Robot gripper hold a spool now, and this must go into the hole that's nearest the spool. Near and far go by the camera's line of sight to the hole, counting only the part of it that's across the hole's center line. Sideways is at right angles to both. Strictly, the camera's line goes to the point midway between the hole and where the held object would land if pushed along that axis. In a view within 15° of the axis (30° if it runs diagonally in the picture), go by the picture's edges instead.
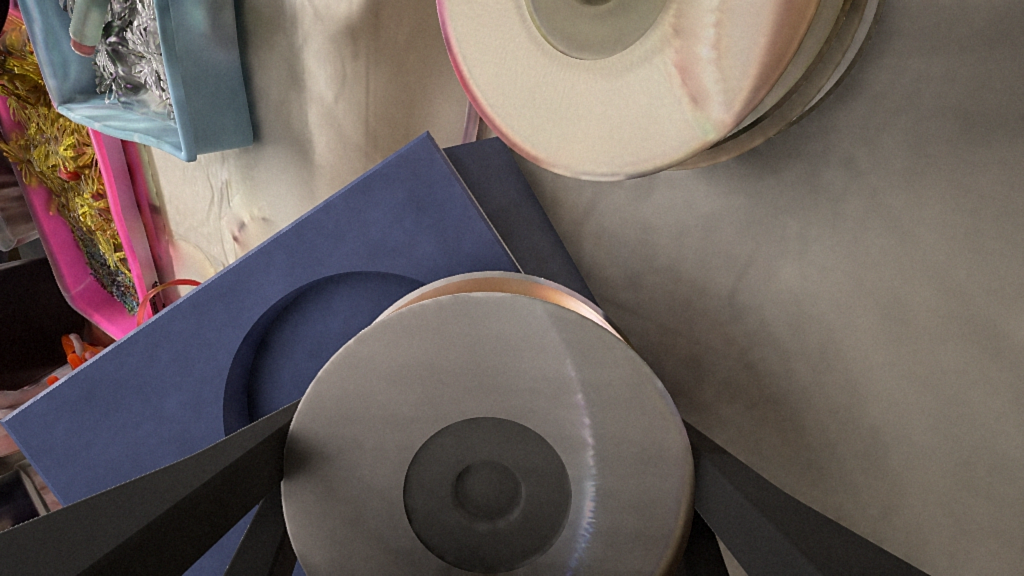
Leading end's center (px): (494, 431)
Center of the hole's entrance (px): (369, 417)
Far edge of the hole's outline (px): (309, 544)
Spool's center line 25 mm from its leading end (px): (487, 492)

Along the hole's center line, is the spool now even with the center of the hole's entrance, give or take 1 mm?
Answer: No
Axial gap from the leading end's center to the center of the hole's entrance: 17.1 mm
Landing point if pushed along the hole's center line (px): (497, 408)

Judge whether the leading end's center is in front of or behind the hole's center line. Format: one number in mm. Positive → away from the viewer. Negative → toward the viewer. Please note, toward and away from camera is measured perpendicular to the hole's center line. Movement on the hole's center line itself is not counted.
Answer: -15.4

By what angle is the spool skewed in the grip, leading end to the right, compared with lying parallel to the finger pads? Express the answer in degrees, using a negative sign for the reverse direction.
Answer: 0.7

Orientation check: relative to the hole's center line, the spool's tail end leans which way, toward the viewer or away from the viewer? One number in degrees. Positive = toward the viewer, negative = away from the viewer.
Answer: -4.7

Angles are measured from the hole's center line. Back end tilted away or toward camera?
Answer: away
